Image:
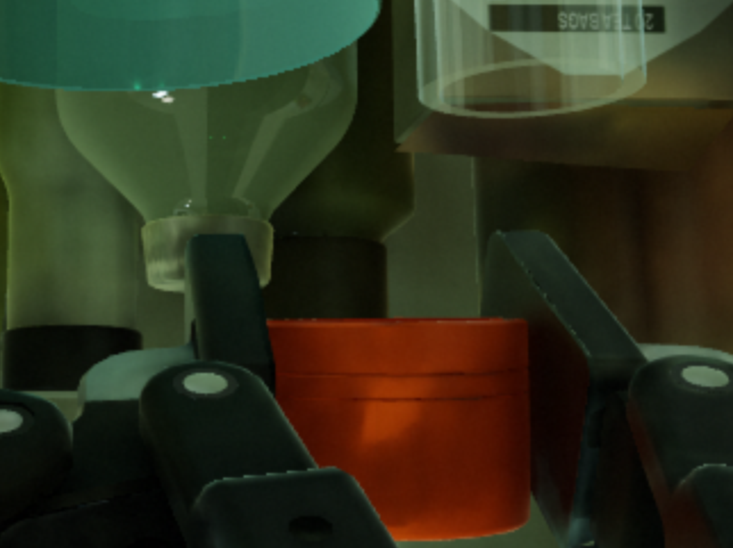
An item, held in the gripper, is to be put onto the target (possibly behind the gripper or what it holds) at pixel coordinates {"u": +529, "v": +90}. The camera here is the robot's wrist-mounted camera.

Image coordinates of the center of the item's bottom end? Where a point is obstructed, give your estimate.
[382, 320]
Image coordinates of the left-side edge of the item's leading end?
[244, 321]
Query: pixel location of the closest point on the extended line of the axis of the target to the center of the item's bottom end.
[540, 324]
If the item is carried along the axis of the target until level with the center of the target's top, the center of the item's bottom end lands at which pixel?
[375, 81]
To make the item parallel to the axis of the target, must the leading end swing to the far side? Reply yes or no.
yes
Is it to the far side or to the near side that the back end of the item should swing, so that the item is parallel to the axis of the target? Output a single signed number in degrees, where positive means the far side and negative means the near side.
-7
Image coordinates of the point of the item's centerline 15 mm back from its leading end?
[385, 452]
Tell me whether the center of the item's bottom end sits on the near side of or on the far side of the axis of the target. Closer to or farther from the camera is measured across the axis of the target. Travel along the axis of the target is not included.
near side
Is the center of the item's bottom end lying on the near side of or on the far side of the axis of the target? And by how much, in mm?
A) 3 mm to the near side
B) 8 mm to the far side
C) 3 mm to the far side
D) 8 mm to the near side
D
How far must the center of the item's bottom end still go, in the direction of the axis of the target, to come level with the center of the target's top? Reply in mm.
28 mm
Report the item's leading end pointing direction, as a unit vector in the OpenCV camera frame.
[-0.01, -1.00, 0.04]
